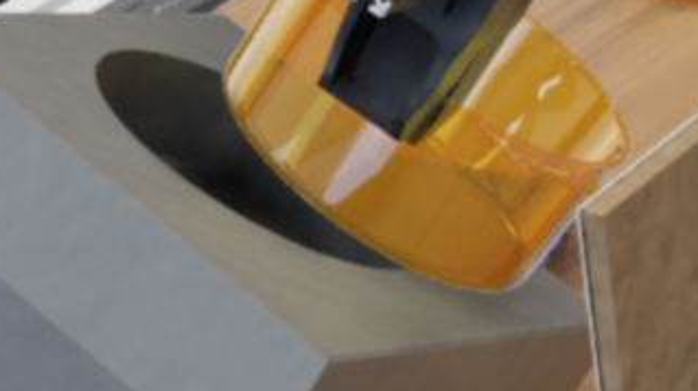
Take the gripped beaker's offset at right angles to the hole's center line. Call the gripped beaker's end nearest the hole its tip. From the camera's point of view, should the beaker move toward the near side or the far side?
Toward the near side.
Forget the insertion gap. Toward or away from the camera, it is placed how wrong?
Too far away from the camera
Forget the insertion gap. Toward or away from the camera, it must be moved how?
Toward the camera
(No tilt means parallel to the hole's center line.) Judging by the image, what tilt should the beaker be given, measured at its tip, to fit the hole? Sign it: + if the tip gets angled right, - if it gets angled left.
5°
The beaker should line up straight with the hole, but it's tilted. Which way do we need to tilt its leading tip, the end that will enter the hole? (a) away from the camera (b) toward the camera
b
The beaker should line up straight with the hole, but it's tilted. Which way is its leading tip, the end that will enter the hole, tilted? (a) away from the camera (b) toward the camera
a
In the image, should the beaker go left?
Yes
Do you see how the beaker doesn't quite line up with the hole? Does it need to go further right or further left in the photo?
It needs to go further left.
